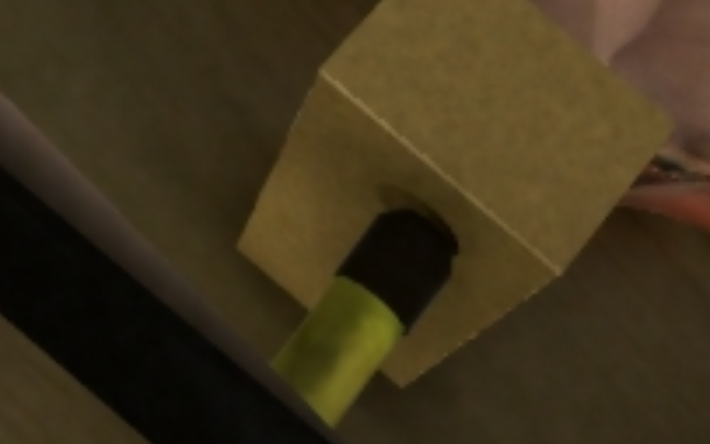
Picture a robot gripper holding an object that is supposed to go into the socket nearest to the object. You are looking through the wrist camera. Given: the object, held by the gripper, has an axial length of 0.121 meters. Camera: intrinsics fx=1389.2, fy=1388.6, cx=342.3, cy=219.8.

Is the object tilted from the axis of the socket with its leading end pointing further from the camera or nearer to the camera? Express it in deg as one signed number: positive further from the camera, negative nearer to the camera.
-5
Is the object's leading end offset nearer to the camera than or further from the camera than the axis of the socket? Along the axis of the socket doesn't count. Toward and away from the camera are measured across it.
Nearer
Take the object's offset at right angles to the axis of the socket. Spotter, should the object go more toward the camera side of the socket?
No
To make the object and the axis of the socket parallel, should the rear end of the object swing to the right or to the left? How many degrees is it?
0°
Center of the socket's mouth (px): (417, 218)
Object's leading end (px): (427, 229)
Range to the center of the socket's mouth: 20.3 cm
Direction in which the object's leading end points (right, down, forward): [0.63, -0.73, 0.26]
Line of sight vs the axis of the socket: 68°
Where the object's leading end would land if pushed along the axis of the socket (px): (441, 212)
